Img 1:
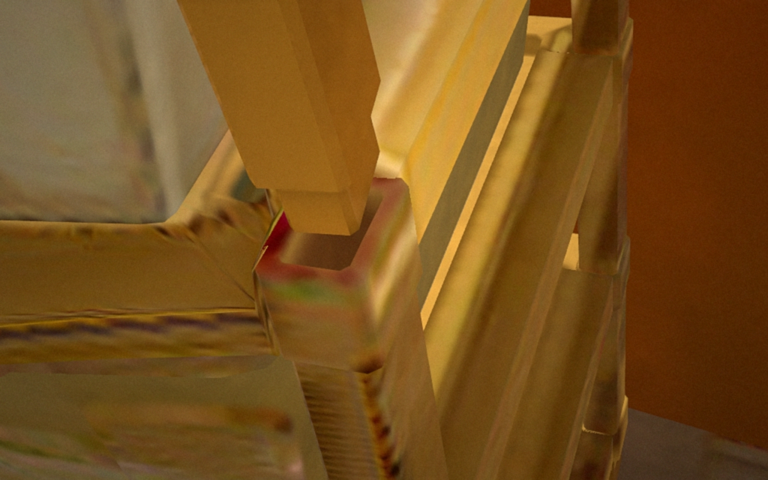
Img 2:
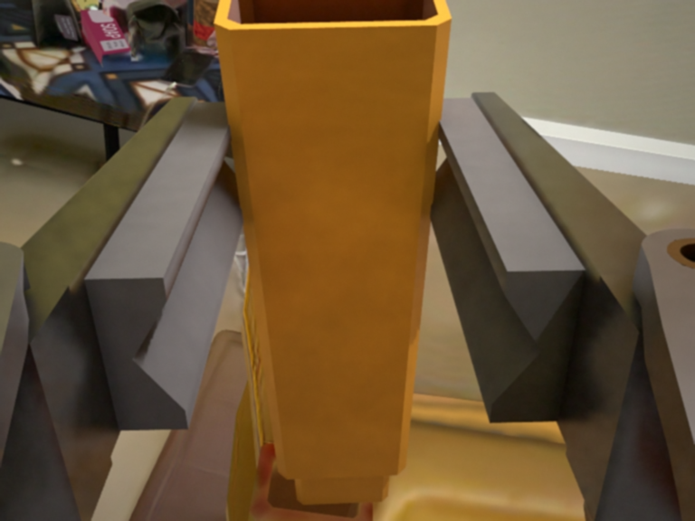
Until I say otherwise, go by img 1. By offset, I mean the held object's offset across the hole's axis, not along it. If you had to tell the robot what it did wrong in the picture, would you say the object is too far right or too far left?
I'd say it's too far right.
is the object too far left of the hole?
no
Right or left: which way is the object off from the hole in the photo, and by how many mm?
Right, 2.5 mm
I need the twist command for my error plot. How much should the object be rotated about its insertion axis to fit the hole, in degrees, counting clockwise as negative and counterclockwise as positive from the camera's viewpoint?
-6°
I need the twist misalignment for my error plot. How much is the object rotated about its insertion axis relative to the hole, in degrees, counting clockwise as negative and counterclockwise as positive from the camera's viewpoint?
6°
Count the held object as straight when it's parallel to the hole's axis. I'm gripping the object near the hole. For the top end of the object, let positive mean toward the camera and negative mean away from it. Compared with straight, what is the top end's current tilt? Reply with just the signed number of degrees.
9
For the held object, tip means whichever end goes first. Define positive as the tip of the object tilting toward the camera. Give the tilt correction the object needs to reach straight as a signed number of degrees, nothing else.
9
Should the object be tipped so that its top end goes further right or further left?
right
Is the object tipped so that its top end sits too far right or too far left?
left
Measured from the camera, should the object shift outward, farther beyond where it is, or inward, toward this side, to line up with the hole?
Inward
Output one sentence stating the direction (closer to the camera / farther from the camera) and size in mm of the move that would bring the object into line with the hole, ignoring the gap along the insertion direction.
Move it 6.5 mm closer to the camera.
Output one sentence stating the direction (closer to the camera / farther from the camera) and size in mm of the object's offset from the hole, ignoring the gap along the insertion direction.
The object is 6.5 mm farther from the camera.
